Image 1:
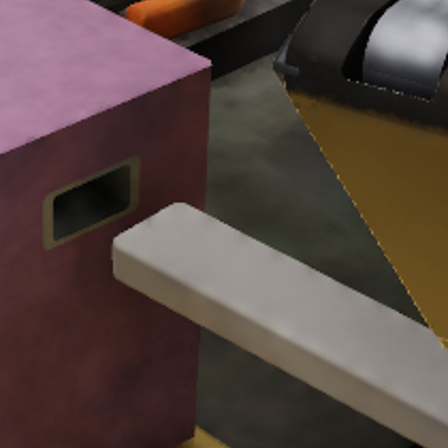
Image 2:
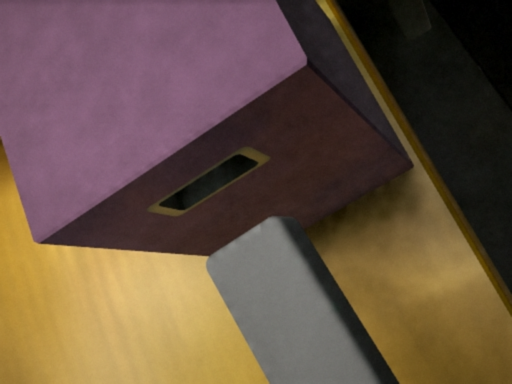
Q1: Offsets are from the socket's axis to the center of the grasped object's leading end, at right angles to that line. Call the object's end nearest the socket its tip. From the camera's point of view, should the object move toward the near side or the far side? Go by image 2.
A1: Toward the near side.
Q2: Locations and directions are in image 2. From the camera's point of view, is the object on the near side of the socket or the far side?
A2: The far side.
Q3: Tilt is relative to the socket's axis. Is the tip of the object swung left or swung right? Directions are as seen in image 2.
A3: It's swung left.
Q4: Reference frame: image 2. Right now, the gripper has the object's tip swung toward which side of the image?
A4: Left
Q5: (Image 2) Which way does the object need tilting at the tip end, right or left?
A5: Right
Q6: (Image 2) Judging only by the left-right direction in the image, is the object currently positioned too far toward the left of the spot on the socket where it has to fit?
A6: No
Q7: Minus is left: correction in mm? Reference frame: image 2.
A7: -2 mm
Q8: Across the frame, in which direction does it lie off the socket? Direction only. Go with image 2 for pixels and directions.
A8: right
